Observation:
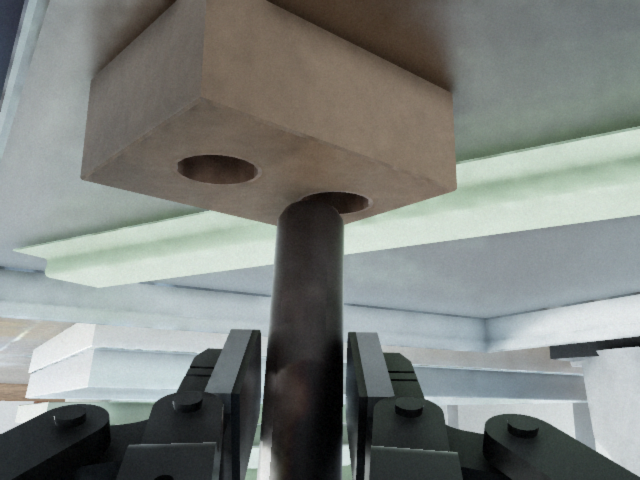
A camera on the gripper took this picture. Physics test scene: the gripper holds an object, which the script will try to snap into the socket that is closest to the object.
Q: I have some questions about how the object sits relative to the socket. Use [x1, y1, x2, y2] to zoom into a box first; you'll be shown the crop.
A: [140, 90, 480, 430]
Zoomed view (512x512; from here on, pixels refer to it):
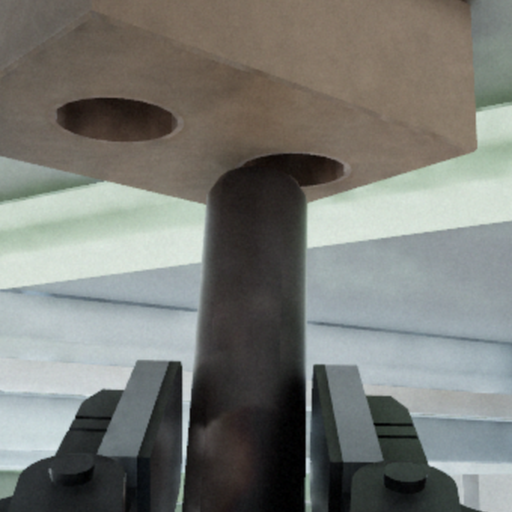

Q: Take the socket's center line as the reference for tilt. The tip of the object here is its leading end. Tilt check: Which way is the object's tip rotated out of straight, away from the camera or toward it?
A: The tip is rotated 12.9° away from the camera.

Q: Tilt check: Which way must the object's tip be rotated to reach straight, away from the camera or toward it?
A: The tip must be rotated 12.9° toward the camera.

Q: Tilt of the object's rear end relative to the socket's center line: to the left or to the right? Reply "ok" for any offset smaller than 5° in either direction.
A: ok

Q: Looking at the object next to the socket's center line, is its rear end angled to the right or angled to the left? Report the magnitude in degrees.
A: 1.4° left
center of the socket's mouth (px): (293, 170)
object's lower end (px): (257, 188)
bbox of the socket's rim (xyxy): [240, 153, 345, 186]
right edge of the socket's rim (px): (346, 171)
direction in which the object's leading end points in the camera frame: [0.03, -0.88, 0.47]
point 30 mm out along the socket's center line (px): (292, 337)
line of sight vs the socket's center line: 71.8°
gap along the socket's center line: 3.4 mm
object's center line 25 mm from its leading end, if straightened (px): (255, 327)
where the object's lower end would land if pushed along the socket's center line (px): (257, 169)
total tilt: 13.0°
